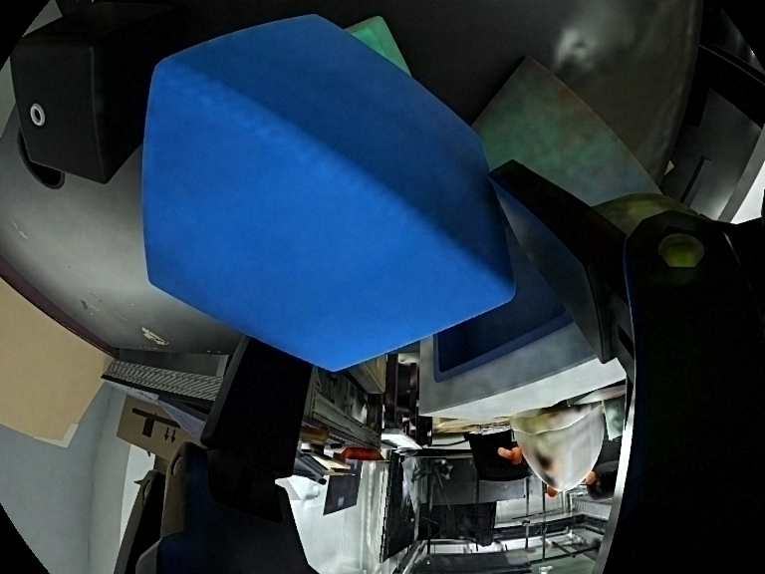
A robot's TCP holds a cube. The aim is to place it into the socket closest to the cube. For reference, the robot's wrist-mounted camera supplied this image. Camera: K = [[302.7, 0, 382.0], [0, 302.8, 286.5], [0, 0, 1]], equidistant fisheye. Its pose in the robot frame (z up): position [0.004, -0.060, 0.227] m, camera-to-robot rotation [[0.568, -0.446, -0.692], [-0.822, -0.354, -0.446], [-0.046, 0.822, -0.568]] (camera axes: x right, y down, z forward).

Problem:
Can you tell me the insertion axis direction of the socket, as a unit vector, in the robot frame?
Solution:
[0.17, -0.99, 0.00]
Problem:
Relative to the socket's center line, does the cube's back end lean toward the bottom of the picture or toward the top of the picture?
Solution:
Up
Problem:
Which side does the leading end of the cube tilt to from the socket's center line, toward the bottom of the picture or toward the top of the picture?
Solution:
Down
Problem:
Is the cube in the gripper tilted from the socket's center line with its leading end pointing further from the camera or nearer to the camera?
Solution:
Further
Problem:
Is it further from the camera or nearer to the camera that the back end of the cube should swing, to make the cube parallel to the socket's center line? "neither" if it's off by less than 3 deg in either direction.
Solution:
Further
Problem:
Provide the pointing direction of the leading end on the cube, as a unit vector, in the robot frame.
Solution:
[-0.04, -1.00, 0.09]
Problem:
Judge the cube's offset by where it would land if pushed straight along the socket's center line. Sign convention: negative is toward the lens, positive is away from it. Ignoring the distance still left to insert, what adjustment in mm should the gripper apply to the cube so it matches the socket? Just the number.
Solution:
19.4
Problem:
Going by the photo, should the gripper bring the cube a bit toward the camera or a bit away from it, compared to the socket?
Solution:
A bit away from the camera, 19.4 mm.
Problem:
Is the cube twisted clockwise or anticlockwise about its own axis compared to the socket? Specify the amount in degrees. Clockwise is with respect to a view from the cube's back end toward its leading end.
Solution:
0 deg
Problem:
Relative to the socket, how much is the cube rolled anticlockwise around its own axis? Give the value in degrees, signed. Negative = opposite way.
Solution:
0
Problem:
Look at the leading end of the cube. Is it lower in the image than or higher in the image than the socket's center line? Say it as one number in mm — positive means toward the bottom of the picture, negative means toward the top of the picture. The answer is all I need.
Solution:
1.9
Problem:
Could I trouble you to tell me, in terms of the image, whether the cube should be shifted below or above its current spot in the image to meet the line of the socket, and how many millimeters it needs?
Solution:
Above, 1.9 mm
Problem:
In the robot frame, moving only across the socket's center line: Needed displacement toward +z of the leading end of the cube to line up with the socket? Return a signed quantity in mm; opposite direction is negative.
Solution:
-15.2
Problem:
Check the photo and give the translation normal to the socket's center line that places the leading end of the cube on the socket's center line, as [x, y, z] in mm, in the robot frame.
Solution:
[-12.1, -2.0, -15.2]
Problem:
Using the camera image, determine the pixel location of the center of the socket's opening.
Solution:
[482, 275]
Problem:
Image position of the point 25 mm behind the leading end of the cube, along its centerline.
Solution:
[330, 203]
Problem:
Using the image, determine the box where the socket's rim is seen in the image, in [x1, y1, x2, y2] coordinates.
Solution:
[433, 170, 570, 374]
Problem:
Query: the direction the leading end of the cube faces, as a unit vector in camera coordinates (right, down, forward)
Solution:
[0.79, 0.44, 0.42]
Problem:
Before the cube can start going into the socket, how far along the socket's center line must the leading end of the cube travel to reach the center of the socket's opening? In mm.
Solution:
38.0 mm
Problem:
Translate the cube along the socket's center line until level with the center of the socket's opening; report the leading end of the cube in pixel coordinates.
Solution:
[512, 293]
